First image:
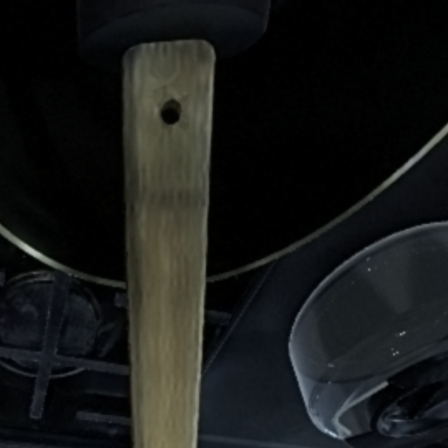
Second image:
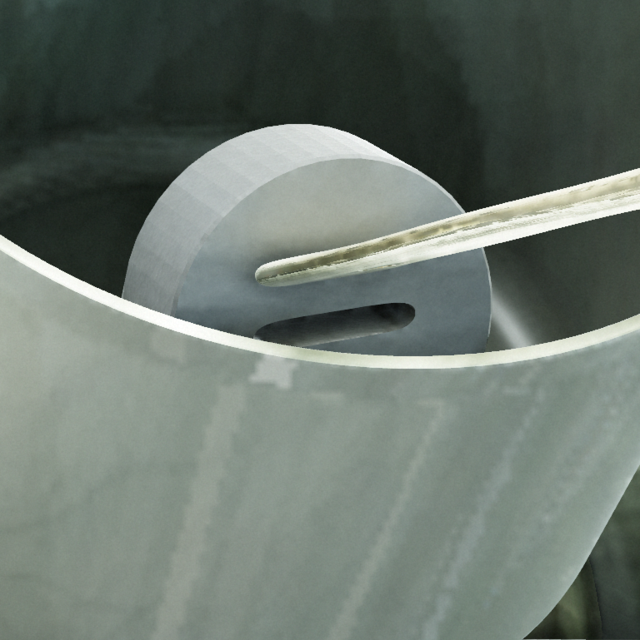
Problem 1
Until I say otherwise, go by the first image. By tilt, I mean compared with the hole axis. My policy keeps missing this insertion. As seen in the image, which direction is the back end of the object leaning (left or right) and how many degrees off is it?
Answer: Right, 5 degrees
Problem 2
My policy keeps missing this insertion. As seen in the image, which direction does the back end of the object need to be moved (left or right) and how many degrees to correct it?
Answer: Left, 5 degrees
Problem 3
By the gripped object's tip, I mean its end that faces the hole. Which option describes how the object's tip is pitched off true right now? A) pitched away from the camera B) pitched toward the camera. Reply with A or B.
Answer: A
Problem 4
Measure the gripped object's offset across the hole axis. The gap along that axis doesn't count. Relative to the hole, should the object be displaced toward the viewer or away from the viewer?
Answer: Away from the viewer
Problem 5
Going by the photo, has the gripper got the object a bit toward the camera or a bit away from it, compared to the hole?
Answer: A bit toward the camera, 12.1 mm.
